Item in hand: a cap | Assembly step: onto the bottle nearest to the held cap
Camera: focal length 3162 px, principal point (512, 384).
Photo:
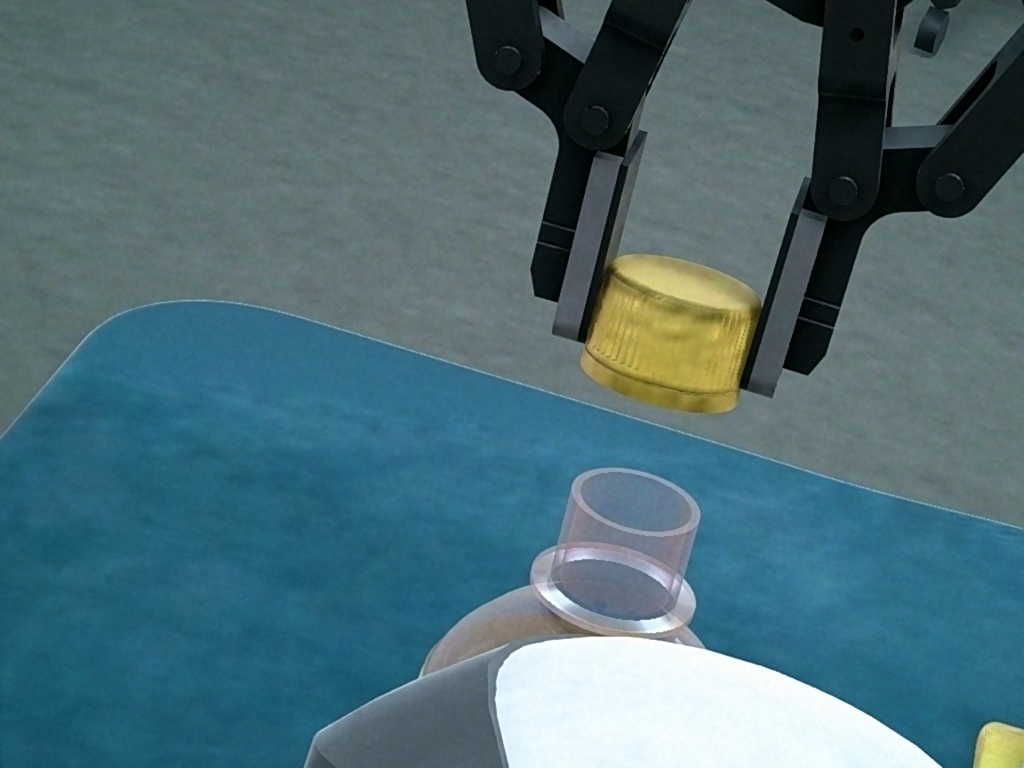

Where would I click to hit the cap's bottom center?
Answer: (659, 381)

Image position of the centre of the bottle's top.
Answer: (636, 501)

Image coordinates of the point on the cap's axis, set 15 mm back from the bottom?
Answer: (679, 306)

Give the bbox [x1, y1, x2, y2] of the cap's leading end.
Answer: [580, 350, 737, 413]

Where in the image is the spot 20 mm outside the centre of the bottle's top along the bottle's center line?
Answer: (661, 410)

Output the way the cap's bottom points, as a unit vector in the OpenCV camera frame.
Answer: [-0.24, 0.92, 0.31]

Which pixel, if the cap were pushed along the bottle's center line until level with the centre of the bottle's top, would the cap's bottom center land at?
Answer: (628, 493)

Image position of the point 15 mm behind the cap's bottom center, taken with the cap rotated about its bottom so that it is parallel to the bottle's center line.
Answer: (678, 310)

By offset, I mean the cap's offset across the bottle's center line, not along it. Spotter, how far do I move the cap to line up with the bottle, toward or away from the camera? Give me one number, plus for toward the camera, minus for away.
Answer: +2.0 mm

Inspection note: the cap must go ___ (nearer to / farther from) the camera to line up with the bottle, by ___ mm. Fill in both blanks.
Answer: Nearer to, 2.0 mm

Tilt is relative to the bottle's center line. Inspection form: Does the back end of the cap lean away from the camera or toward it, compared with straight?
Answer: The back end leans 8° away from the camera.

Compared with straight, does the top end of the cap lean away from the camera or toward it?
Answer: away
